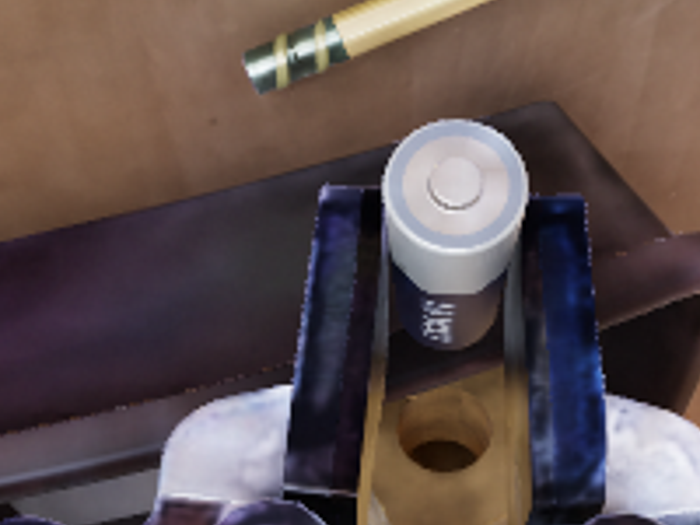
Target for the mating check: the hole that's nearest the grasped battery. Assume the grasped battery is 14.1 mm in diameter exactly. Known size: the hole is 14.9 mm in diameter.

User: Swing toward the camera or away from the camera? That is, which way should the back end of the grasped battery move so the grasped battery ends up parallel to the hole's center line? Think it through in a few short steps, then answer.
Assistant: If it were straight, the grasped battery would be seen about 29° from end-on
It's seen about 13° from end-on
Its back end leans 29 - 13 = 16° toward the camera, so its leading end points away from the camera
So: Away
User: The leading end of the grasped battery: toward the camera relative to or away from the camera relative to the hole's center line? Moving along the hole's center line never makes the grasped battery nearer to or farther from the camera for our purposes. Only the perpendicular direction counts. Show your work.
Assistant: Leading end at (446, 301), hole at (444, 429)
Gap along the axis ≈ 28.8 mm
Pushed straight in, it lands at (442, 386)
Its miss has a component of 42.8 px away from the camera
Scale that way ≈ 5.6 px/mm
Offset = 42.8 / 5.6 = 7.6 mm
So: Away
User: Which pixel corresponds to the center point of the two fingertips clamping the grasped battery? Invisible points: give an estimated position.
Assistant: (449, 244)
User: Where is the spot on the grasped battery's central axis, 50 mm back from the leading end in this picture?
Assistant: (456, 181)
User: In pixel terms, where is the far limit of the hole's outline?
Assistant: (447, 387)
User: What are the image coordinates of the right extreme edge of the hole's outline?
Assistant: (492, 431)
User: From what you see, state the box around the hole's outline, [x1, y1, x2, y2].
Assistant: [397, 387, 492, 472]
